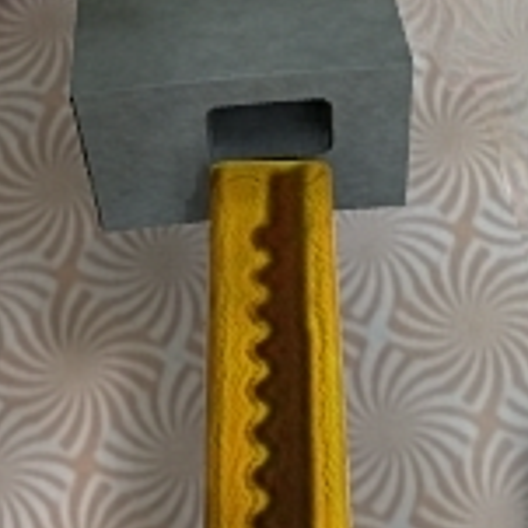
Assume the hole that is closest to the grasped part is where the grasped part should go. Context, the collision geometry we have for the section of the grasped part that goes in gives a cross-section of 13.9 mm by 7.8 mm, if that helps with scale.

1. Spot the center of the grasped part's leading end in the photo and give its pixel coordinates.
(270, 179)

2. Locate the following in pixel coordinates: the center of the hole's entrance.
(270, 130)

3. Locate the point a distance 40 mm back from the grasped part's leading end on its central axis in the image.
(275, 467)

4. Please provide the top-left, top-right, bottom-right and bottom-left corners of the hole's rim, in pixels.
(203, 108), (333, 97), (333, 153), (210, 163)

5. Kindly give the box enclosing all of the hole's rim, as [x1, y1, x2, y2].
[203, 97, 333, 163]

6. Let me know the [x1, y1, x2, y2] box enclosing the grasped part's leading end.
[209, 155, 330, 202]

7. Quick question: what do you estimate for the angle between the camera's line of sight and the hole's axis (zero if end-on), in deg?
39.2°

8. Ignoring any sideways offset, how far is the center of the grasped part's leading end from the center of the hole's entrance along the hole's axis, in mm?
2.7 mm

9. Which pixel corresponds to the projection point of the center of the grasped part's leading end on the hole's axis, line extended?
(271, 144)

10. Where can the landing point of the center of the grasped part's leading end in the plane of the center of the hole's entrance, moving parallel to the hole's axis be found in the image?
(268, 164)

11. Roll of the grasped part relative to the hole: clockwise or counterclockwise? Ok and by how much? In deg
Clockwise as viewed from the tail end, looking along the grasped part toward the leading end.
Clockwise, 2.3°

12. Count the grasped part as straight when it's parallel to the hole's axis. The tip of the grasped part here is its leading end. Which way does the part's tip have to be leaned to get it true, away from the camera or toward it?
Away

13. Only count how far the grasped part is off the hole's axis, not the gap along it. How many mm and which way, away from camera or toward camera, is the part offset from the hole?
5.3 mm away from the camera.

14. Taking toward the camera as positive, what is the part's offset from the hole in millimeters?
-5.3 mm

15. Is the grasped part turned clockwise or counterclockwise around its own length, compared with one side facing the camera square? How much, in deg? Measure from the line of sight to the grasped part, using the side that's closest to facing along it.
Clockwise, 0.2°
